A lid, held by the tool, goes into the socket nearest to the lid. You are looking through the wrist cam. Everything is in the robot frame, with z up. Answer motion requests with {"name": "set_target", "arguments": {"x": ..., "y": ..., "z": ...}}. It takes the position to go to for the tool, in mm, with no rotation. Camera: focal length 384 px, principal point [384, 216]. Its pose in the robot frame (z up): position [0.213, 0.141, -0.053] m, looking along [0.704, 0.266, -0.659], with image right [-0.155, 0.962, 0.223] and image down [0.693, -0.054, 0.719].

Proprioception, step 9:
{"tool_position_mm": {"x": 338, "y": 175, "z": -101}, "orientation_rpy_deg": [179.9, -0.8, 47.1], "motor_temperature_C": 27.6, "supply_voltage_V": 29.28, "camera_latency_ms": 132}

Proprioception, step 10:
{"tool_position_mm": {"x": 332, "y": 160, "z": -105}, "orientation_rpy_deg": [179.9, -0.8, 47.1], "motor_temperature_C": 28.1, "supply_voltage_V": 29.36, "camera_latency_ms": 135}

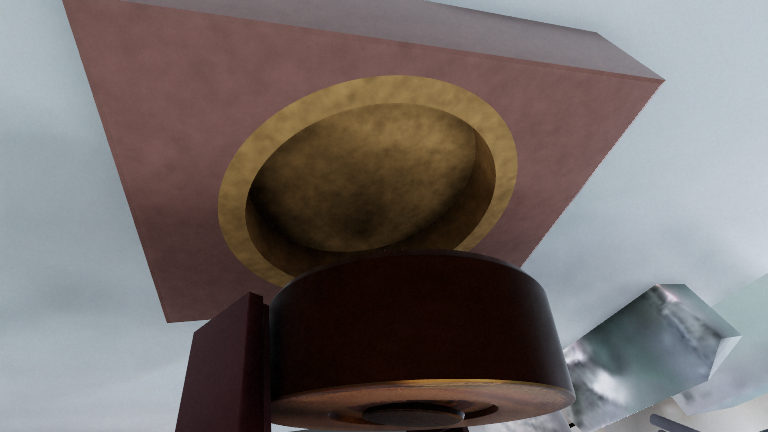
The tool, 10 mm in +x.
{"name": "set_target", "arguments": {"x": 342, "y": 160, "z": -105}}

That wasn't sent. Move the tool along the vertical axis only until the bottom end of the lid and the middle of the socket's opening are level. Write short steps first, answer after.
Now at {"x": 332, "y": 160, "z": -105}
Move by {"x": 0, "y": 0, "z": -33}
x: 332 + 0 = 332
y: 160 + 0 = 160
z: -105 - 33 = -138
=> {"name": "set_target", "arguments": {"x": 332, "y": 160, "z": -138}}

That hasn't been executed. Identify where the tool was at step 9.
{"x": 338, "y": 175, "z": -101}

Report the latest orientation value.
[179.9, -0.8, 47.1]
